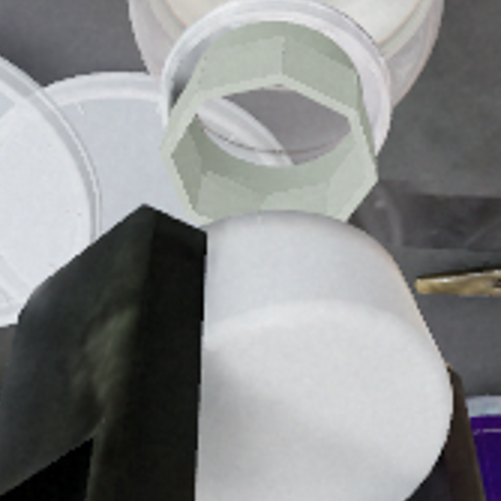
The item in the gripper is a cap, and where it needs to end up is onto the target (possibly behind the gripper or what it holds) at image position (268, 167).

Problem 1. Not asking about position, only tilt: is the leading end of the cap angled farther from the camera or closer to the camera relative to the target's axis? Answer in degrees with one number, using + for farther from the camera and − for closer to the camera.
4
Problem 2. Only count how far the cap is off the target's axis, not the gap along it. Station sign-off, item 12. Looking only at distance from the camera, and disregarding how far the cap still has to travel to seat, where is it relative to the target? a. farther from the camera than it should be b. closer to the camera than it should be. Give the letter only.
a
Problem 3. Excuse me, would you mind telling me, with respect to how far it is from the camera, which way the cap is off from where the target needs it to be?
Too far from the camera
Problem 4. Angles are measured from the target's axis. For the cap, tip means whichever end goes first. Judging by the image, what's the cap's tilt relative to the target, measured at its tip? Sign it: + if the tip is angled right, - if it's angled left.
-16°
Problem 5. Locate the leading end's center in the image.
(252, 343)
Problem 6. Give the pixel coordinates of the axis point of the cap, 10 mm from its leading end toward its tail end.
(274, 421)
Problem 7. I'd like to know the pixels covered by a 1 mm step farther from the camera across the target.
6.0
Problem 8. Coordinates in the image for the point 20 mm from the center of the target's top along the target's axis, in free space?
(258, 277)
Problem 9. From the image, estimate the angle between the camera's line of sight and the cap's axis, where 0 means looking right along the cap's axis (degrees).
47°
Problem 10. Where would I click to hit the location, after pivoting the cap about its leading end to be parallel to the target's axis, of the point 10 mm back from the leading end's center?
(245, 427)
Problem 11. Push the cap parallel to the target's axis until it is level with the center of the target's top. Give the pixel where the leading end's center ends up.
(267, 177)
